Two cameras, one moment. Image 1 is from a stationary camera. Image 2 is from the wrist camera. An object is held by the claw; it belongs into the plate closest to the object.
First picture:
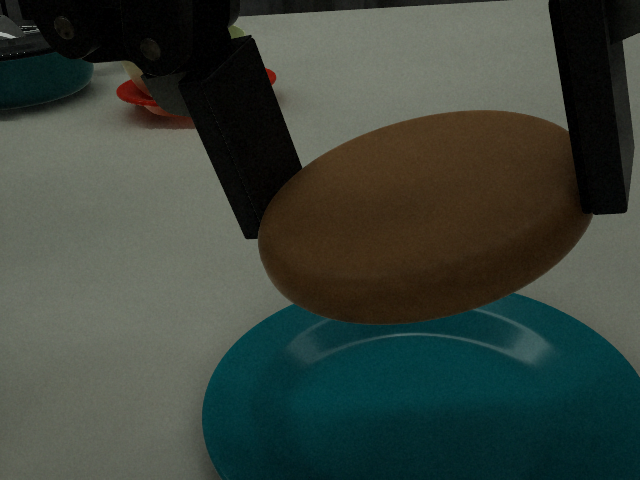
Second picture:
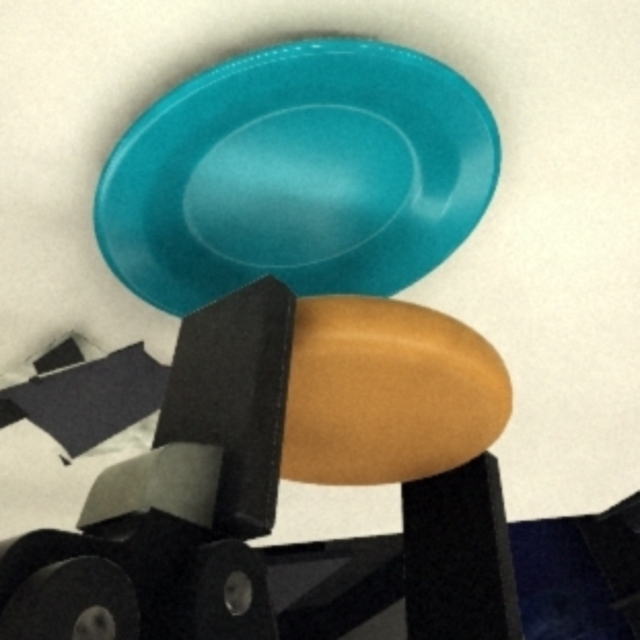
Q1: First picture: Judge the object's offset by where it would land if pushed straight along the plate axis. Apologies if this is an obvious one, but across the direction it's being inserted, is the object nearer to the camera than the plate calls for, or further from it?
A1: nearer
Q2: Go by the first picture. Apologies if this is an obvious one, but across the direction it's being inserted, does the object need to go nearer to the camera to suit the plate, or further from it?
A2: further
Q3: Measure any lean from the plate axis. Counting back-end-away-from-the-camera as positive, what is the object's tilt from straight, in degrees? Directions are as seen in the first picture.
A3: -7 degrees
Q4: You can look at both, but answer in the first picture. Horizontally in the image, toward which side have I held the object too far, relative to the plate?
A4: The right.
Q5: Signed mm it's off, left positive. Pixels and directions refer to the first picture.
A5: -1.4 mm
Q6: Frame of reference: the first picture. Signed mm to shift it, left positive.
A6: 1.4 mm
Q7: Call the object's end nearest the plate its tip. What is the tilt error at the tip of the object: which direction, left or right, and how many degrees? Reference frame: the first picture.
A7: Right, 13°
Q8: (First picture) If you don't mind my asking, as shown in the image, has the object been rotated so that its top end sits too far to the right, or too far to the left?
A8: Its top end sits 13° too far to the left.
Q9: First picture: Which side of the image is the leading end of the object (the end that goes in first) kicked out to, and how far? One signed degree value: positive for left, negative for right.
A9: -13°
